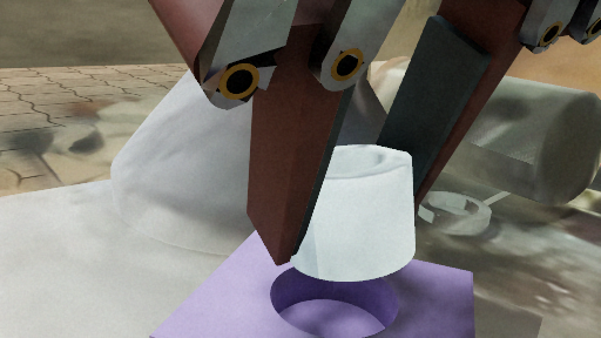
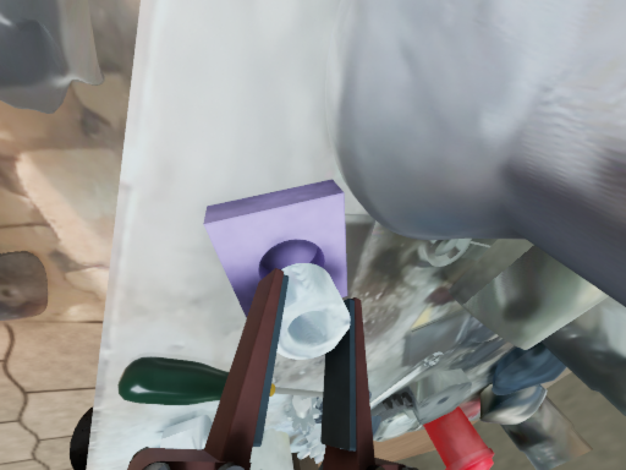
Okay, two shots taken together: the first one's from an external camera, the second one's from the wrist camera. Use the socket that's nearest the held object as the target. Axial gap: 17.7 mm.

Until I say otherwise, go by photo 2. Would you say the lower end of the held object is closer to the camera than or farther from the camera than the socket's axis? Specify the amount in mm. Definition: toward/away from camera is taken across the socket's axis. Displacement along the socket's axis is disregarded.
farther, 4 mm
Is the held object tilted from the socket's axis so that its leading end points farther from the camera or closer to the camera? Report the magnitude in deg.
farther, 10 deg
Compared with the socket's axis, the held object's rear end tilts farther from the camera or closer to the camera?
closer
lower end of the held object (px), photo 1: (350, 248)
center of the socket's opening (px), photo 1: (333, 294)
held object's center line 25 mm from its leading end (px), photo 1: (344, 169)
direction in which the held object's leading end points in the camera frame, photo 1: [0.11, 0.95, 0.28]
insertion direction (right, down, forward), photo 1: [-0.06, 0.94, 0.33]
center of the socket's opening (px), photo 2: (292, 266)
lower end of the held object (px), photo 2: (300, 292)
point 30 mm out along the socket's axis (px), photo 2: (304, 305)
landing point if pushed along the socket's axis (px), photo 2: (294, 271)
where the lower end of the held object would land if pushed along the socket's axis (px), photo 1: (345, 297)
